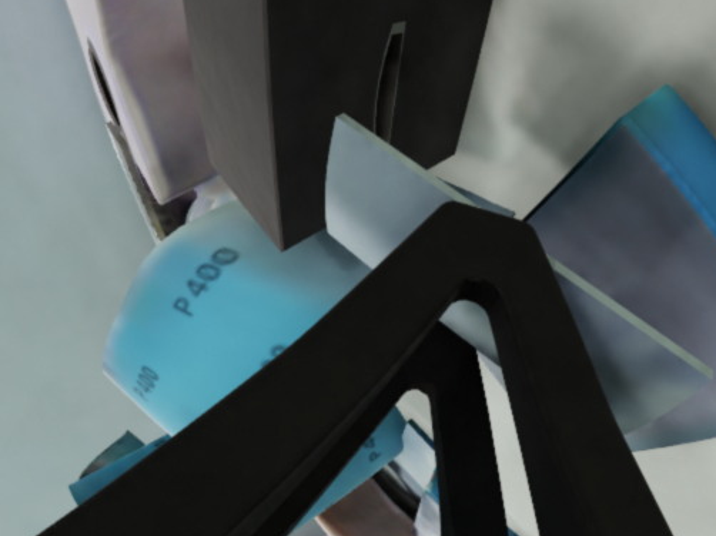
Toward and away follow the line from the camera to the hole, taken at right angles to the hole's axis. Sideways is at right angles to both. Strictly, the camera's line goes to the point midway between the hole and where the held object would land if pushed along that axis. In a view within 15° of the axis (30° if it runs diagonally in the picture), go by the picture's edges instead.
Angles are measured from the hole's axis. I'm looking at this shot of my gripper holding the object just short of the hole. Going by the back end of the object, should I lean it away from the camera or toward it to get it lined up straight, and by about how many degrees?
Toward the camera, 8°
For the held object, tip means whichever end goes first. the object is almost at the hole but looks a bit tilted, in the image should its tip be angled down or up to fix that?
its tip should be angled up.
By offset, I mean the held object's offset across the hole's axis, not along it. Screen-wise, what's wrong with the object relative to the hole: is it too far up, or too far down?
It's too far down on the screen.
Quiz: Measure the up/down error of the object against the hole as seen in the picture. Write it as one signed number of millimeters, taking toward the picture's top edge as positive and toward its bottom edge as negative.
-21.2 mm
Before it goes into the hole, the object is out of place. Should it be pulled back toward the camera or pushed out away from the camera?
Pushed out
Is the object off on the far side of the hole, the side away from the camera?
No
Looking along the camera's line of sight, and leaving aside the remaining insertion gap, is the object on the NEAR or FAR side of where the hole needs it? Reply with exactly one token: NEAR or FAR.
NEAR
